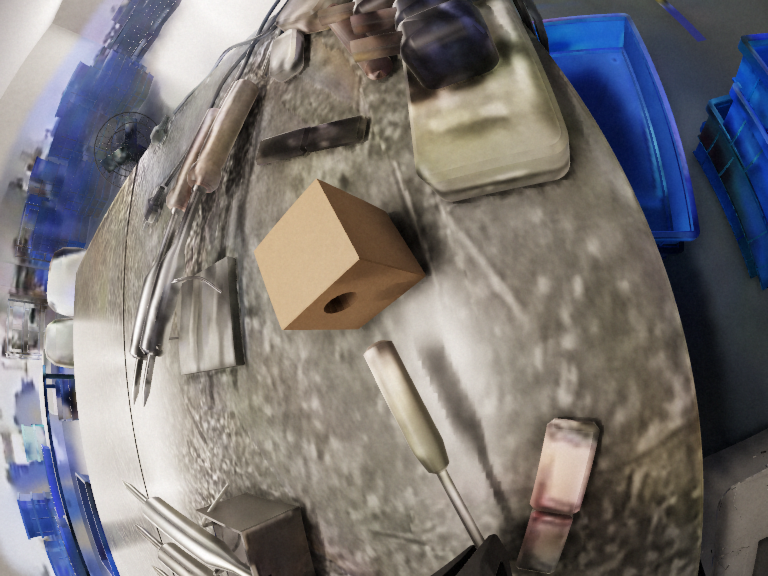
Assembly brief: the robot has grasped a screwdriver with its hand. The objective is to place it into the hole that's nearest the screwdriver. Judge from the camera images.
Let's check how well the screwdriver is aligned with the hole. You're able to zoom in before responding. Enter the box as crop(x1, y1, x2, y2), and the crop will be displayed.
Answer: crop(280, 260, 460, 440)
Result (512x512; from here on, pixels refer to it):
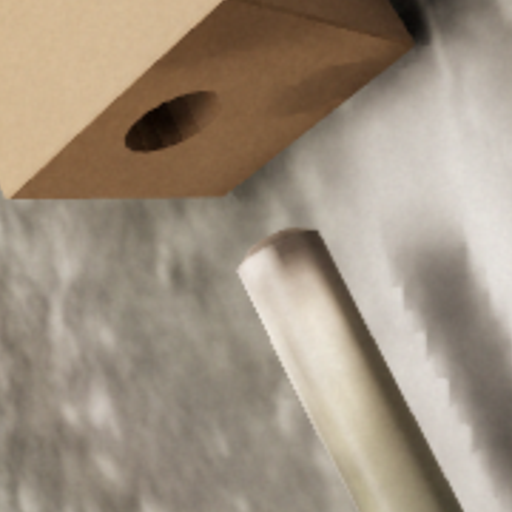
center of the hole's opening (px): [174, 122]
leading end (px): [272, 239]
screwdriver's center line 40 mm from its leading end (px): [390, 472]
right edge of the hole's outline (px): [223, 98]
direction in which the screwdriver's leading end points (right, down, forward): [-0.44, -0.84, 0.32]
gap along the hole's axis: 21.3 mm
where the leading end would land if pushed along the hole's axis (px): [214, 125]
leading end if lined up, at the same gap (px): [233, 243]

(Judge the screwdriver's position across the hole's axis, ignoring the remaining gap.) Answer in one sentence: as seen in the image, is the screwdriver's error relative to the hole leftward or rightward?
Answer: Its error is rightward.

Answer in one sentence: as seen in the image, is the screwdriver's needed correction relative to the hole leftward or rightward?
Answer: Its needed correction is leftward.

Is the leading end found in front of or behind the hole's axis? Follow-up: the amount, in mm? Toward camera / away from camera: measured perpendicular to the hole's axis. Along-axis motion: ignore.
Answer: behind, 8.3 mm

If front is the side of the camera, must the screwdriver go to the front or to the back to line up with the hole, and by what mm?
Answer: To the front, 8.3 mm.

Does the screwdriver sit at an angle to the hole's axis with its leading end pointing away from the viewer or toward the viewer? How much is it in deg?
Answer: toward, 4 degrees
